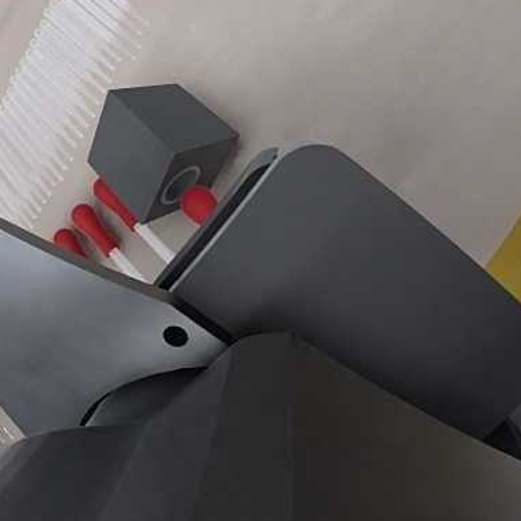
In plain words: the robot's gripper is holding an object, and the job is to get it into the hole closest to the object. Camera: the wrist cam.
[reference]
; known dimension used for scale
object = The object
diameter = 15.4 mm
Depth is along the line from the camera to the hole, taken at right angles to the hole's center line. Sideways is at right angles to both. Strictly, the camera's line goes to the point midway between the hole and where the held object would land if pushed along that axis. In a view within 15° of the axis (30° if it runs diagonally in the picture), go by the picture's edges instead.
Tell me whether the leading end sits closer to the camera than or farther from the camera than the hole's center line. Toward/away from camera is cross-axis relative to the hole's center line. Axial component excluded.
Farther
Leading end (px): (186, 191)
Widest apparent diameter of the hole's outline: 42 px
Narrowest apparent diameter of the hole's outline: 17 px
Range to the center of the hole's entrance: 16.8 cm
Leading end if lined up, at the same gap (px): (182, 187)
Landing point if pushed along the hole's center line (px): (185, 190)
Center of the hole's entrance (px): (181, 185)

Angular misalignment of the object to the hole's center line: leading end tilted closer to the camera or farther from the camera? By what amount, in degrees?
5.8° farther
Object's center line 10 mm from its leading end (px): (201, 206)

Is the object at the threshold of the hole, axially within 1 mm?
Yes
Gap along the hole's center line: 0.9 mm
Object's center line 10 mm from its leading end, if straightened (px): (201, 206)
